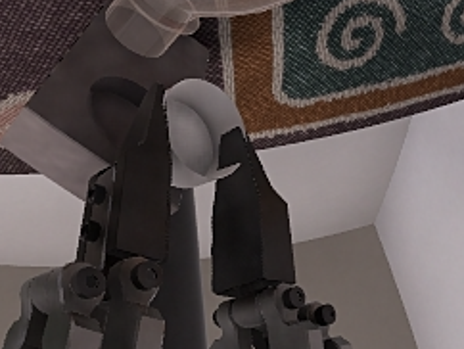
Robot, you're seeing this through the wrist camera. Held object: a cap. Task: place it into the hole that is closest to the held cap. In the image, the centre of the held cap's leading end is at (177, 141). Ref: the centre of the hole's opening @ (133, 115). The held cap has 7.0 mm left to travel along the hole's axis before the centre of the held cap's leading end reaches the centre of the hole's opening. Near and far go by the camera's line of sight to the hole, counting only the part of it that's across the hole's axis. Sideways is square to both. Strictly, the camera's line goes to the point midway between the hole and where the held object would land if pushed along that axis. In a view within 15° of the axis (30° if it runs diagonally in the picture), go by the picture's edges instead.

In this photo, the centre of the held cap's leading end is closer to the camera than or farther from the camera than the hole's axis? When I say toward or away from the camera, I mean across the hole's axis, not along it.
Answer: closer
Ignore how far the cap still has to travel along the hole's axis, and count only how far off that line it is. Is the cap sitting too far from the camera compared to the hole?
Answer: No
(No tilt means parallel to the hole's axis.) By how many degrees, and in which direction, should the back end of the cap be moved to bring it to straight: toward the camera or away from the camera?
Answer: 15°, away from the camera
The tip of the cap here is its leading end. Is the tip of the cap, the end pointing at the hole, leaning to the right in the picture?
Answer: No
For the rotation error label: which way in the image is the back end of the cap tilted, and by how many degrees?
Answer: Right, 10°
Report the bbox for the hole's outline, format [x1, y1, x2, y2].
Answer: [88, 75, 175, 159]
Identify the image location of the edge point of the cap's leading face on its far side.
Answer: (202, 116)
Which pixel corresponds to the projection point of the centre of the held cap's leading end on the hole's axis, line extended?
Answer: (144, 103)
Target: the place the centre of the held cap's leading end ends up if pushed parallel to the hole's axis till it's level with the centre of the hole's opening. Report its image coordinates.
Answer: (164, 152)
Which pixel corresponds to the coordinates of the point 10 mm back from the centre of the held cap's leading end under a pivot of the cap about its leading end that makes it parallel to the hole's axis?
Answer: (196, 124)
